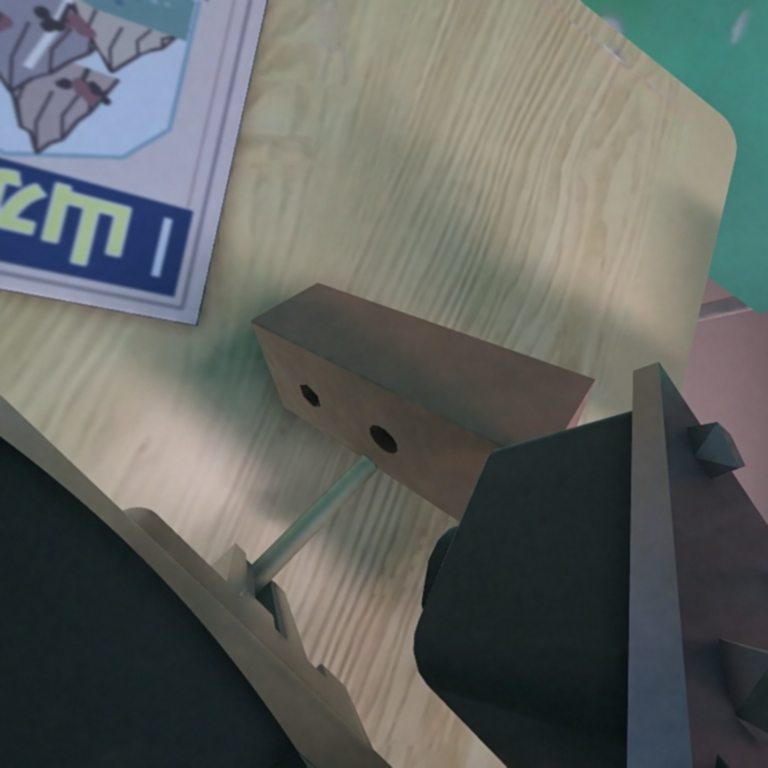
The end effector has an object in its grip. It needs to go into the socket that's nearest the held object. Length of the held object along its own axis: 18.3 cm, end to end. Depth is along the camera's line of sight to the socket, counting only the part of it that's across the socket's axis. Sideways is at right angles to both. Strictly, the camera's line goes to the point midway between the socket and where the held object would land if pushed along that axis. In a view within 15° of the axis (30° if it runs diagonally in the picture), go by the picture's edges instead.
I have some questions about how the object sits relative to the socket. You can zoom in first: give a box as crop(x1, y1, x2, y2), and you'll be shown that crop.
crop(280, 410, 450, 580)
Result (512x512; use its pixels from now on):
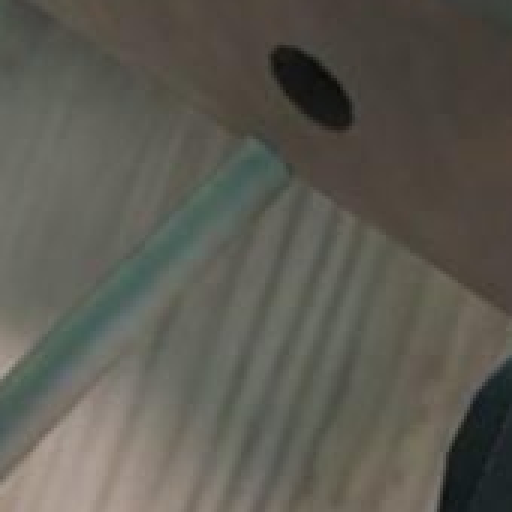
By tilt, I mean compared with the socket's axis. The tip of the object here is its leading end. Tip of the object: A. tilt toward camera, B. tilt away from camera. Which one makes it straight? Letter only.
B
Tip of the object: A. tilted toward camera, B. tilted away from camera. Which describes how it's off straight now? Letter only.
A
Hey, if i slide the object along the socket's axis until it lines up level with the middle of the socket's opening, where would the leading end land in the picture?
(325, 101)
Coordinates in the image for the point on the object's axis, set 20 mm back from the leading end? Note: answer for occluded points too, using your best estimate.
(120, 310)
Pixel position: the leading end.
(275, 153)
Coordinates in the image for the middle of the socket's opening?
(311, 88)
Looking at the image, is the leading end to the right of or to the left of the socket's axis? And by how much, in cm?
0.19 cm right
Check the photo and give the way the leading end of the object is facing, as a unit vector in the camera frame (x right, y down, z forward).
[0.69, -0.64, 0.33]
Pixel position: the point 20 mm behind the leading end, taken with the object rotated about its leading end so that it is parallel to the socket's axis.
(124, 307)
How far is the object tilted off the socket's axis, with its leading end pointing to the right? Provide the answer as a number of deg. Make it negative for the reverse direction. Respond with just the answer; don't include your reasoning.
0
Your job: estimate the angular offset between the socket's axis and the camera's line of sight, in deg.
64
